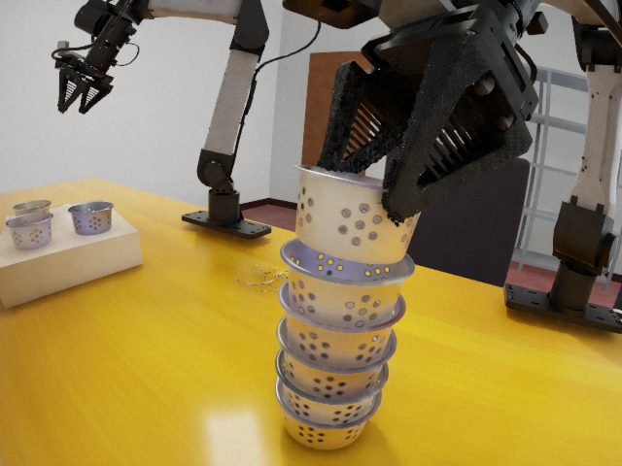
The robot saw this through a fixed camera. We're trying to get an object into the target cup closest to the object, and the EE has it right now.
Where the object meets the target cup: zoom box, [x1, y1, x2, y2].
[220, 140, 460, 380]
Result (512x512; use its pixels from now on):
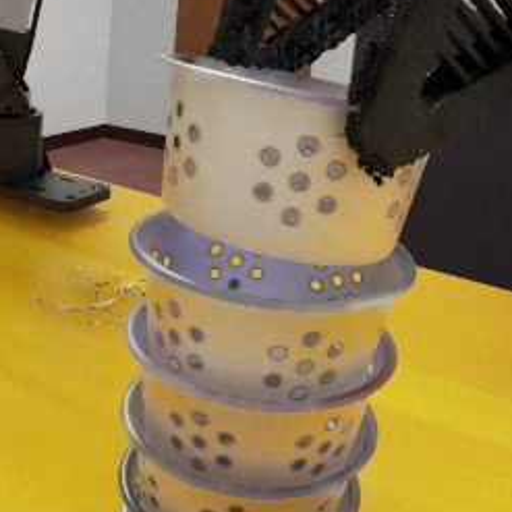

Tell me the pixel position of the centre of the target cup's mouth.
(274, 243)

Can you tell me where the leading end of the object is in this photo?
(277, 224)

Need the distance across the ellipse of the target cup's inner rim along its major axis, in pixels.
264 px

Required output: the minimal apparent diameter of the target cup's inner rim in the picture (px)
92 px

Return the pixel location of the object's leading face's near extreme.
(273, 260)

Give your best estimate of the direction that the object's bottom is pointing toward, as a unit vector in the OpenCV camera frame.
[-0.19, 0.95, 0.25]

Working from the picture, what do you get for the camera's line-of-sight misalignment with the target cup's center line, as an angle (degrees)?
70°

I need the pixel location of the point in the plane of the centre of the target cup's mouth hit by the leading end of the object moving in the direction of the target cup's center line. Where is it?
(274, 244)

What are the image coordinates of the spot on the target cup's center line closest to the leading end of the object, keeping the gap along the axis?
(277, 223)

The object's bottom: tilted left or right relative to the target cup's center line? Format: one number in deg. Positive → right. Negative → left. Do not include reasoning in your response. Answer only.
-6

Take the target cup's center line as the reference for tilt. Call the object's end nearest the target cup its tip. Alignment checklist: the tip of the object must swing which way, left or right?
right

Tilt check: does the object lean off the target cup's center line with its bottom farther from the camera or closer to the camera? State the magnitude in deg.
closer, 3°
